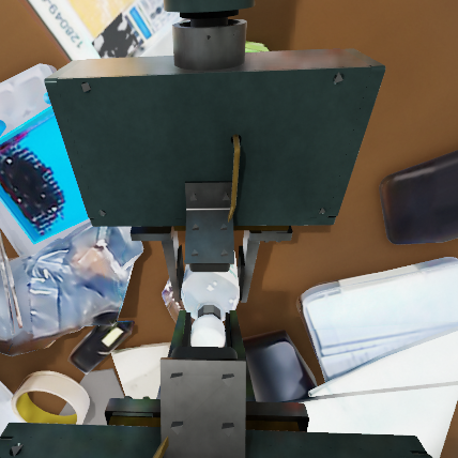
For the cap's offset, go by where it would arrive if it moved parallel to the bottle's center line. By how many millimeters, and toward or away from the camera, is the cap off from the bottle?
3.0 mm toward the camera.
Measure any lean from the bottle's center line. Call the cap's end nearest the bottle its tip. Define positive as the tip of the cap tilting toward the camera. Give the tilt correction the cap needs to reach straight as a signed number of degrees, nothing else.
8
